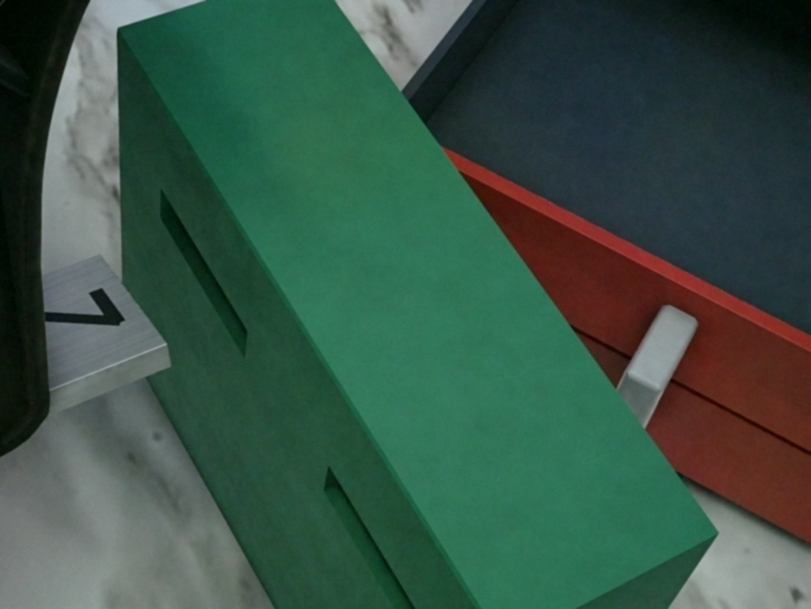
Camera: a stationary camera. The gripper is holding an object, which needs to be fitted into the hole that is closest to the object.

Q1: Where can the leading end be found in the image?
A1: (134, 308)

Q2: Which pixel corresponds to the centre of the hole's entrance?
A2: (202, 272)

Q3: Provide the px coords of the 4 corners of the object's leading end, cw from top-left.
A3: (100, 253), (167, 343), (172, 367), (104, 276)

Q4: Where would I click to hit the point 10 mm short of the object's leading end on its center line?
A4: (88, 326)

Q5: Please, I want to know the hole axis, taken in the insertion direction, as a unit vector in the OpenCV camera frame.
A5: [0.85, -0.35, 0.38]

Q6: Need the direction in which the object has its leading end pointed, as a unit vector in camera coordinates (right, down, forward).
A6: [0.86, -0.35, 0.37]

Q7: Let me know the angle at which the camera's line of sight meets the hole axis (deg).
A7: 74

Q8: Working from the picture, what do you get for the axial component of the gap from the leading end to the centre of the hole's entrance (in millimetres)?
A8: 14

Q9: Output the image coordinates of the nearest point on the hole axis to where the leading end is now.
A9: (137, 296)

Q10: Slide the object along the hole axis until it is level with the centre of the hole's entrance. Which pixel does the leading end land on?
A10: (198, 283)

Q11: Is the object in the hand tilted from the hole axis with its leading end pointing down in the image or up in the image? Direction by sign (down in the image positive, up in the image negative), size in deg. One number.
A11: 0

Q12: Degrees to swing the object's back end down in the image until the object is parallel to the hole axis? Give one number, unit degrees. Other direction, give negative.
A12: 0

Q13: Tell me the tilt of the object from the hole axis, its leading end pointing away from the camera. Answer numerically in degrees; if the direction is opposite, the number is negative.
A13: -1

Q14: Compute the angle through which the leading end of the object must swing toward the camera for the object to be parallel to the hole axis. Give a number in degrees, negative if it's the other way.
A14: -1

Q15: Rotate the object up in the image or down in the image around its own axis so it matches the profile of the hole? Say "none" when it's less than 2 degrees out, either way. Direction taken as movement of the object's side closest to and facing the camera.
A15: down

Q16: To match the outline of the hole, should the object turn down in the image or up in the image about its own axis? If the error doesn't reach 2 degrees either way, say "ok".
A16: down

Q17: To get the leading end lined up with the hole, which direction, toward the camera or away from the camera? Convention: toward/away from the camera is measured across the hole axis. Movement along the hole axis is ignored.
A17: toward
